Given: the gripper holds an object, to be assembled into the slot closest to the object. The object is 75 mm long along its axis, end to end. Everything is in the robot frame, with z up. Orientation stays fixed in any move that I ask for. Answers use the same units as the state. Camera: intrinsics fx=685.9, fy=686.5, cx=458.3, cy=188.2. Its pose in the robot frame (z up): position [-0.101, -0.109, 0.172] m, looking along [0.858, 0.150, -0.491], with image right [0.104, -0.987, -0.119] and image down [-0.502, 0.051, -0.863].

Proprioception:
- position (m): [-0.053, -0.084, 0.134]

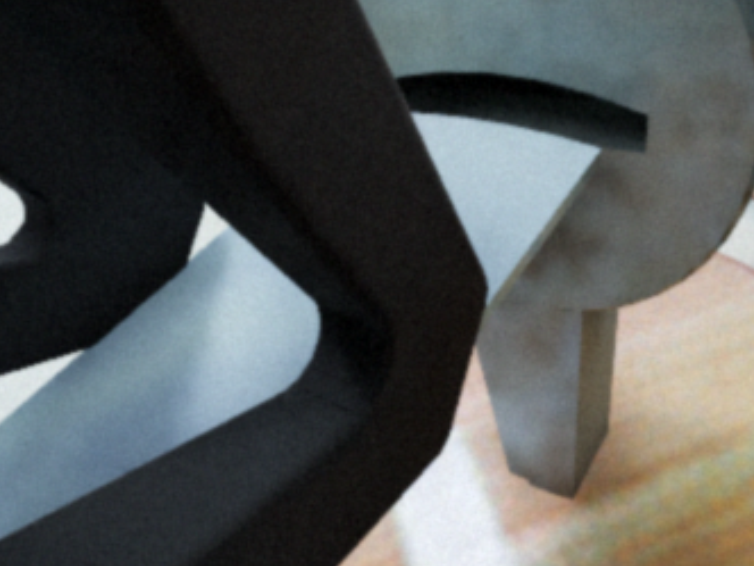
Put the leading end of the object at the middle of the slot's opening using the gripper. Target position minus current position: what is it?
[0.000, -0.003, 0.003]
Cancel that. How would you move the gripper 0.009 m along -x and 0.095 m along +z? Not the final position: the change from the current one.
[-0.009, 0.000, 0.095]
